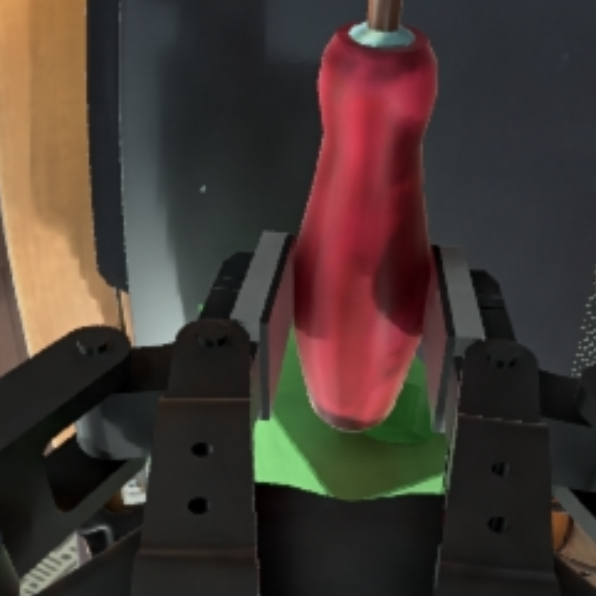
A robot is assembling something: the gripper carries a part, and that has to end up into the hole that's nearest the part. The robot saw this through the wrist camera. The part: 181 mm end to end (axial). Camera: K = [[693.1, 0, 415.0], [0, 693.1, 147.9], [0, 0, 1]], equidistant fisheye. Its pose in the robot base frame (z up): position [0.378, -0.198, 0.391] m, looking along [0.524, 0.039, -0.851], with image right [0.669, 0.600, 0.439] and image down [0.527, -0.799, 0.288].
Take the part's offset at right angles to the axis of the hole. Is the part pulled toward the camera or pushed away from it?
pulled

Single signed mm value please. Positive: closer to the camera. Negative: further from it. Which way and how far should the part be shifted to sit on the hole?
-8.5
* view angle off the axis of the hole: 53.4 degrees
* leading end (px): (351, 409)
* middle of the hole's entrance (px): (396, 410)
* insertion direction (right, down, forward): [-0.13, 0.96, 0.26]
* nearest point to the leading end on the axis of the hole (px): (398, 396)

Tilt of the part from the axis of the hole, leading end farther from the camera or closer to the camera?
farther

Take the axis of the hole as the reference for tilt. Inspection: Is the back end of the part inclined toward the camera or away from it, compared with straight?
The back end is inclined 13.8° toward the camera.
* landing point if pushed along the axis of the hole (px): (349, 423)

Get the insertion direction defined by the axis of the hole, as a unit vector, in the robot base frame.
[0.56, -0.83, 0.00]

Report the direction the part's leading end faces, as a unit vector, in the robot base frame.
[0.64, -0.74, -0.21]

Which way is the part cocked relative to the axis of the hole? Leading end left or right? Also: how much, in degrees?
right, 0.7 degrees
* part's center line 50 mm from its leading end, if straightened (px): (371, 230)
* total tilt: 13.8 degrees
